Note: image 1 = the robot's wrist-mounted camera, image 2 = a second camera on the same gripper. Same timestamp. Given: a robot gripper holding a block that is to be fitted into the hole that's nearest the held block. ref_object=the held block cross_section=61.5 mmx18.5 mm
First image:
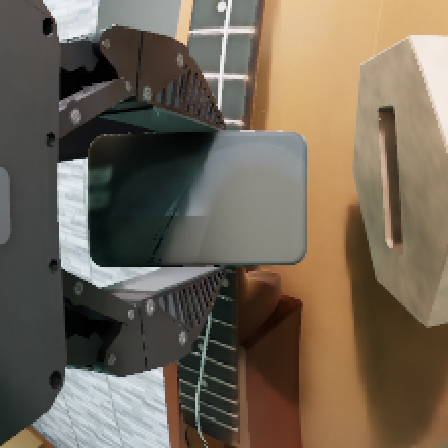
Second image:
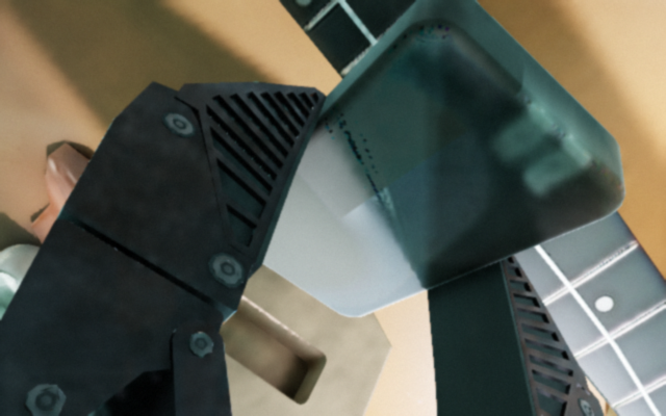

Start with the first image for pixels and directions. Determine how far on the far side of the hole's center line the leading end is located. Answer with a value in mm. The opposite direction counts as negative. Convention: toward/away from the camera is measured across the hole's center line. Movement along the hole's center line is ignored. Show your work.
The first image: leading end at (306, 198), hole at (390, 179)
The second image: leading end at (292, 260), hole at (251, 335)
Let g be the gap along the axis, d the offset away from the first image's camera, and s the offset downward in the first image
s ≈ 4.5 mm
In the first image it looks 40.1 mm out along the axis: 0.95 g + 0.33 d = 40.1
In the second image it looks 26.8 mm out along the axis: 0.37 g + 0.83 d - 0.43 s = 26.8
Solving: g = 35.7 mm, d = 18.7 mm
=> 18.7

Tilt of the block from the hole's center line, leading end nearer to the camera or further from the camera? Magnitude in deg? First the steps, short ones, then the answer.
If it were straight, the block would be seen about 82° from end-on
It's seen about 85° from end-on
Its tail end leans 85 - 82 = 3° further from the camera, so its leading end points nearer to the camera
=> nearer, 3°

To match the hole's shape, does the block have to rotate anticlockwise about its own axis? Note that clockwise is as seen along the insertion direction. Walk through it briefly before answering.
Across its leading end, its midline runs from (306, 256) to (307, 140)
Matched to the hole, that would run from (305, 254) to (307, 140)
So it's rolled about 7° anticlockwise
=> no

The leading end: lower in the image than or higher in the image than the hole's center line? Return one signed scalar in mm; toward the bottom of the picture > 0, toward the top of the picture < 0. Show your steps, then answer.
Leading end at (306, 198), hole at (390, 179)
Gap along the axis ≈ 35.9 mm
Pushed straight in, it lands at (378, 190)
Its miss has a component of 9.5 px toward the bottom of the picture
Scale that way ≈ 2.12 px/mm
Offset = 9.5 / 2.12 = 4.5 mm
=> 4.5
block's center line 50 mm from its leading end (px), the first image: (200, 199)
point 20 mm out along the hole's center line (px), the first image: (347, 183)
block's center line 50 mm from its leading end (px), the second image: (378, 203)
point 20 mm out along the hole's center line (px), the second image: (267, 322)
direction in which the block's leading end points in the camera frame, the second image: [-0.55, 0.41, 0.73]
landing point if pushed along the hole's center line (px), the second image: (260, 290)

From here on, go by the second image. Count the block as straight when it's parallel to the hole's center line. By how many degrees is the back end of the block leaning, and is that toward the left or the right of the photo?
7°, toward the right.

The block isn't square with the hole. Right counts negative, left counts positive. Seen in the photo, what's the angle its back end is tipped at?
-7°
